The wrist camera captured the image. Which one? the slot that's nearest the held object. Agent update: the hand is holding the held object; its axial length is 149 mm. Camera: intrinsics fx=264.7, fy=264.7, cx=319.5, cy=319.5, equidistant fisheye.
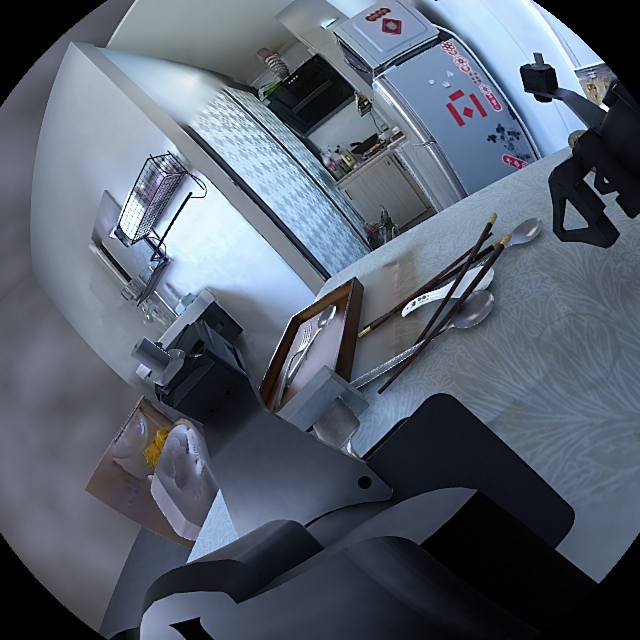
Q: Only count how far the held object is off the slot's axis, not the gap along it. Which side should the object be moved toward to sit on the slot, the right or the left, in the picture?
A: left

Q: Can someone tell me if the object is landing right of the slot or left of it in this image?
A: It's landing right of it.

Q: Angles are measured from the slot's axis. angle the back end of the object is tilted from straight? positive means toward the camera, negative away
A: +3°

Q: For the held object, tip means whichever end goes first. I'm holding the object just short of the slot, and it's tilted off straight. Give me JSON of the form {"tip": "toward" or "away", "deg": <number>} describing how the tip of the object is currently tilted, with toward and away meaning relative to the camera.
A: {"tip": "away", "deg": 3}

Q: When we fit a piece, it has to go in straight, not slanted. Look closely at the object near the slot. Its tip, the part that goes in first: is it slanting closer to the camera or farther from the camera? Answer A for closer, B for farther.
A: B

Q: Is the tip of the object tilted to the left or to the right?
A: The tip is tilted to the left.

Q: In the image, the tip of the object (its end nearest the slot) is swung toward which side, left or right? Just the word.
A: left

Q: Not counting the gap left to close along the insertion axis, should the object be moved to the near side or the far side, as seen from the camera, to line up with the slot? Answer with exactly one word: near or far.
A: far

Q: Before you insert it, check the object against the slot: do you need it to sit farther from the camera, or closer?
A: Farther

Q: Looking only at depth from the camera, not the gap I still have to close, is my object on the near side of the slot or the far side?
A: It's on the near side.
